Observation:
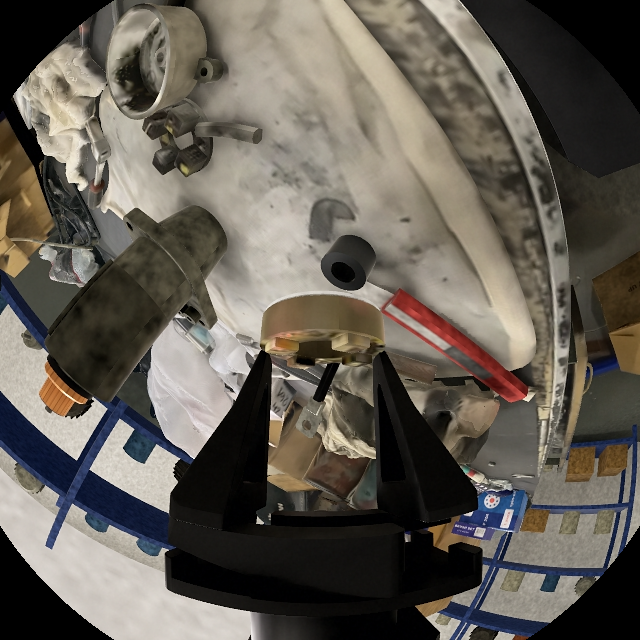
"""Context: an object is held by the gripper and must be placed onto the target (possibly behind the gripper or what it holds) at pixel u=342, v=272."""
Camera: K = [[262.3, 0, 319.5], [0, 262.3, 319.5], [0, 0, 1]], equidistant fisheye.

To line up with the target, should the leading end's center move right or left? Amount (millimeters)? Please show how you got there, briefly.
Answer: Leading end at (322, 318), target at (342, 272)
Gap along the axis ≈ 31.0 mm
Pushed straight on, it lands at (349, 274)
Its miss has a component of 6.6 px right
Scale that way ≈ 1.92 px/mm
Offset = 6.6 / 1.92 = 3.4 mm
Final answer: 3.4 mm left

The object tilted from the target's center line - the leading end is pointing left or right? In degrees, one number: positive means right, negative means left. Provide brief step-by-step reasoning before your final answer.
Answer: Leading end at (322, 318)
50 mm back along its center line: (321, 432)
If it were straight, that would be at (264, 415)
The difference has a component of 59.9 px right
At about 2.55 px/mm, that's 59.9 / 2.55 = 23.5 mm
Its rear end leans asin(23.5 / 50) = 28° that way, so its leading end points left
Final answer: -28

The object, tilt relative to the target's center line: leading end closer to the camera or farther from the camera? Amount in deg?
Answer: 5° closer

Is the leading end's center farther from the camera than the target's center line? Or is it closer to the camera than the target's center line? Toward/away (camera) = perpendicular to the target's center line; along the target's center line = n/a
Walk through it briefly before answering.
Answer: Leading end at (322, 318), target at (342, 272)
Gap along the axis ≈ 31.0 mm
Pushed straight on, it lands at (349, 274)
Its miss has a component of 1.6 px closer to the camera
Scale that way ≈ 1.29 px/mm
Offset = 1.6 / 1.29 = 1.2 mm
Final answer: Closer
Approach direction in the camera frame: [0.45, -0.73, 0.51]
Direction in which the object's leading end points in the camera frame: [0.01, -0.93, 0.38]
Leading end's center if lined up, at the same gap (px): (315, 315)
